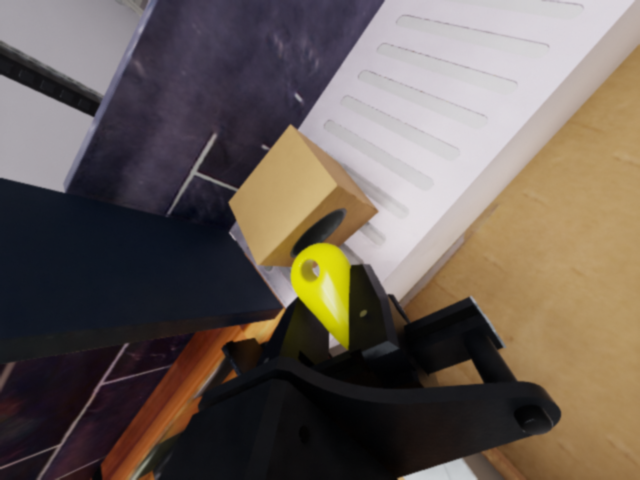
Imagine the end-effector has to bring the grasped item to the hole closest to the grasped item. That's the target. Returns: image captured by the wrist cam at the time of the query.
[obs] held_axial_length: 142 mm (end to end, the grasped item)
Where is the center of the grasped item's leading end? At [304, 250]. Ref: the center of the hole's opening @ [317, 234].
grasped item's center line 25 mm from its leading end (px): [331, 293]
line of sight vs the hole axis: 63°
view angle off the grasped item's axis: 75°
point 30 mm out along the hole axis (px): [349, 284]
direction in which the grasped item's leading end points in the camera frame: [-0.53, -0.81, 0.26]
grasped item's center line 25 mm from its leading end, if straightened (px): [329, 292]
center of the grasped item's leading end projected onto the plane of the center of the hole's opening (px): [301, 244]

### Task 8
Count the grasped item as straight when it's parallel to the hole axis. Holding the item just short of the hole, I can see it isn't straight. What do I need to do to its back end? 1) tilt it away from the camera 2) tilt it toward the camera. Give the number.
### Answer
2

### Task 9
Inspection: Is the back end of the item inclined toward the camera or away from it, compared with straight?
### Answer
The back end is inclined 11° away from the camera.

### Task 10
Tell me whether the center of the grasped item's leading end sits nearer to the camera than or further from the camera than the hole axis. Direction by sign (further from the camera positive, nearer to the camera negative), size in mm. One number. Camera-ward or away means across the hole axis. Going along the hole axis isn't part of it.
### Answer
0.0

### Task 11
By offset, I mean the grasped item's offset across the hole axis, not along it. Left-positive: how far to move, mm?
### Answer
-9.8 mm

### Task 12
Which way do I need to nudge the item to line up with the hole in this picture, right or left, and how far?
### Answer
Right, 9.8 mm
